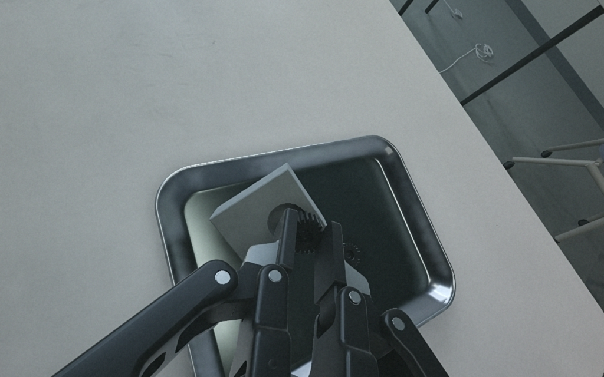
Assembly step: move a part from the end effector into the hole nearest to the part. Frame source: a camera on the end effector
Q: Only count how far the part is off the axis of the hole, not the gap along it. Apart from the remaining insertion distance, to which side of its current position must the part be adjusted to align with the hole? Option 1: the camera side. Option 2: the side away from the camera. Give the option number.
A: 1
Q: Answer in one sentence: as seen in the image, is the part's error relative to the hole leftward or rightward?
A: Its error is rightward.
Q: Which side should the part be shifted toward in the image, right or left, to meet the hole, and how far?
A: Left, 9 mm
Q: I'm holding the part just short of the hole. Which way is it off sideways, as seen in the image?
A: Right.
